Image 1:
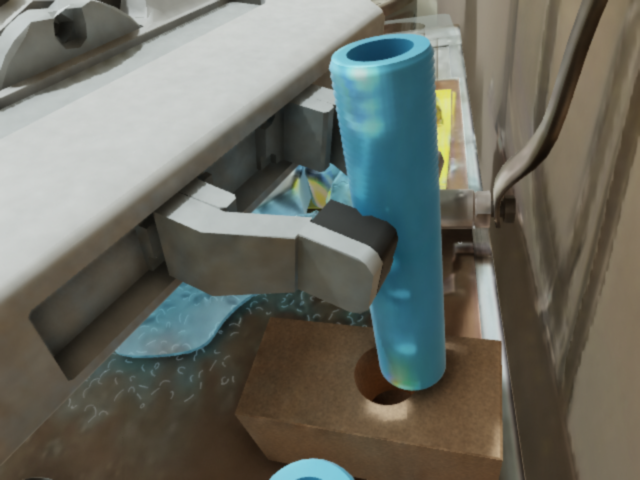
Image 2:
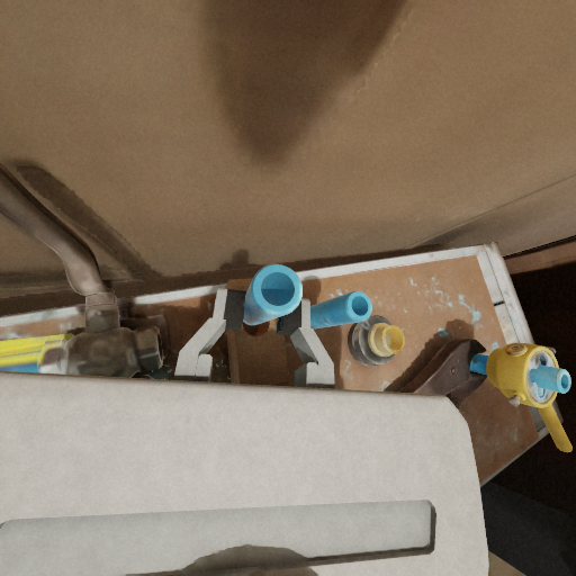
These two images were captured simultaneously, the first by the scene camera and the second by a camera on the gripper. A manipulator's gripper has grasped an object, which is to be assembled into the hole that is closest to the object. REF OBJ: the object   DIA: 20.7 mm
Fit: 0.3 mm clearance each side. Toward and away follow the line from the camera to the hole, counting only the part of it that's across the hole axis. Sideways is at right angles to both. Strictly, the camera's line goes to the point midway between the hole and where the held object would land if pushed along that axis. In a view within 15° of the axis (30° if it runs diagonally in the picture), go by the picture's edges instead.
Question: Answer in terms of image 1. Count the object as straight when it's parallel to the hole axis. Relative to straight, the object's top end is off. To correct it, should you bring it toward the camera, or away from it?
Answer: toward

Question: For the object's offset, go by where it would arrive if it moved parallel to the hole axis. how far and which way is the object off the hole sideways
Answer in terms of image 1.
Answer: 8.5 mm right

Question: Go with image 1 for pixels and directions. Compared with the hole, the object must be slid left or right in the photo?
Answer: Left
